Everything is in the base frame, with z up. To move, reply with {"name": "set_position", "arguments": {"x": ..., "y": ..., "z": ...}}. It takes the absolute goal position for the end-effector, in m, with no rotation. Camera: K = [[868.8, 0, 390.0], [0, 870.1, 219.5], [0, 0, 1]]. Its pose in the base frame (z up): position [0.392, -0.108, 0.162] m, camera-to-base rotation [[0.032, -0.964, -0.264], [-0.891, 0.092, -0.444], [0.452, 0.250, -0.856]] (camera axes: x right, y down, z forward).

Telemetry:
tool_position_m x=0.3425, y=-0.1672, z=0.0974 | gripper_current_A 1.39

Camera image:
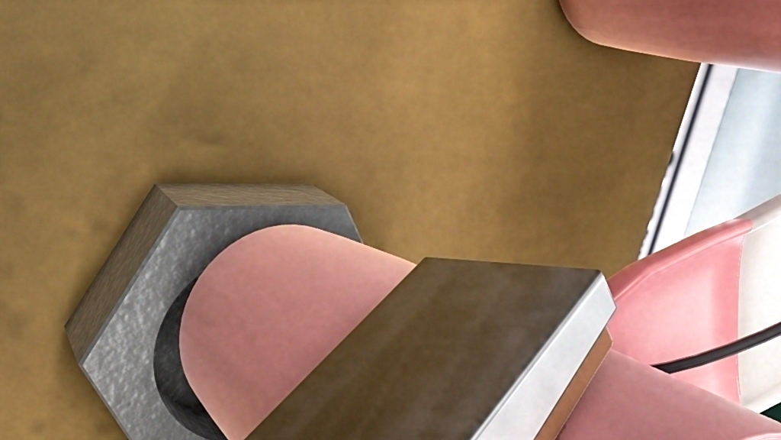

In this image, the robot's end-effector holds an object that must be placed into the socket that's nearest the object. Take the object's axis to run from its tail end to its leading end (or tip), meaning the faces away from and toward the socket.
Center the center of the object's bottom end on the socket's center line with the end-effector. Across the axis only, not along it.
{"name": "set_position", "arguments": {"x": 0.3340, "y": -0.1665, "z": 0.0974}}

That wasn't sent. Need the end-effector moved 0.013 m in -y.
{"name": "set_position", "arguments": {"x": 0.3425, "y": -0.1802, "z": 0.0974}}
